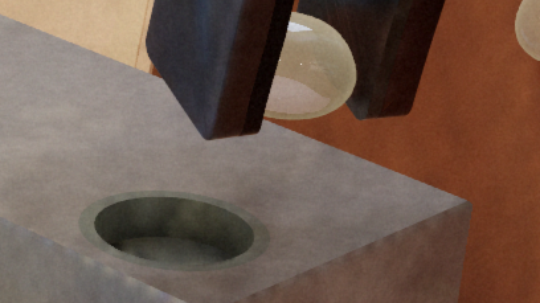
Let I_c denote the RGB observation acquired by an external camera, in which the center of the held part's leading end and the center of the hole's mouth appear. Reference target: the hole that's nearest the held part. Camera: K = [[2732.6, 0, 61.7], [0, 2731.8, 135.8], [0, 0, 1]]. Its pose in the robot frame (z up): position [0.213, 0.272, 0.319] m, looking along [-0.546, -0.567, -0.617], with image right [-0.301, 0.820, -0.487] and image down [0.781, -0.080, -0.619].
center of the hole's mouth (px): x=174, y=229
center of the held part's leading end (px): x=278, y=92
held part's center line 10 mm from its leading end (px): x=289, y=25
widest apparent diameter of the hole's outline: 160 px
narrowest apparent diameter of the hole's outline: 66 px
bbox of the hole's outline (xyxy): [94, 196, 254, 264]
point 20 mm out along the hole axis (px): x=190, y=90
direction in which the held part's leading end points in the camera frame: [-0.11, 0.86, 0.50]
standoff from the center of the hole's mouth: 21 mm
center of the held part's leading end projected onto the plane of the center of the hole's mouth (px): x=259, y=237
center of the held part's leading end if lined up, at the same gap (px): x=190, y=85
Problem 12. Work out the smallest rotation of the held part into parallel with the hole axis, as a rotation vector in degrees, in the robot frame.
[3, -6, 5]
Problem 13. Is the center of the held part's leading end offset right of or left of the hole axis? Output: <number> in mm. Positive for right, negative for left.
11
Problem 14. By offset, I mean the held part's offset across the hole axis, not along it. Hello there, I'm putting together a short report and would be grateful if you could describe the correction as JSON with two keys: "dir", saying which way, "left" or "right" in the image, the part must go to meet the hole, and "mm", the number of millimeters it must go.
{"dir": "left", "mm": 11}
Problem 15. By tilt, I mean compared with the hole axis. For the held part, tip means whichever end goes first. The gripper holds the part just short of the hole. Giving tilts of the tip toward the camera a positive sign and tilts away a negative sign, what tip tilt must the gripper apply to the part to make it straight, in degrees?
+8°
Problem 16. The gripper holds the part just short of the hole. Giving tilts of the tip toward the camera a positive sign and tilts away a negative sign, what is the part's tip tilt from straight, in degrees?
-8°
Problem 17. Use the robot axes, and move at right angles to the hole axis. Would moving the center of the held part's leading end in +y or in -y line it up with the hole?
-y
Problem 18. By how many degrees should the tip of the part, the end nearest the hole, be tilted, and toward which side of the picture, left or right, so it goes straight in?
2° to the right
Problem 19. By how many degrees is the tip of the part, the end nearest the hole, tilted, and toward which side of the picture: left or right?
2° to the left
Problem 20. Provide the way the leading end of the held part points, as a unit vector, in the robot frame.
[0.43, -0.45, -0.79]
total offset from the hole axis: 11 mm
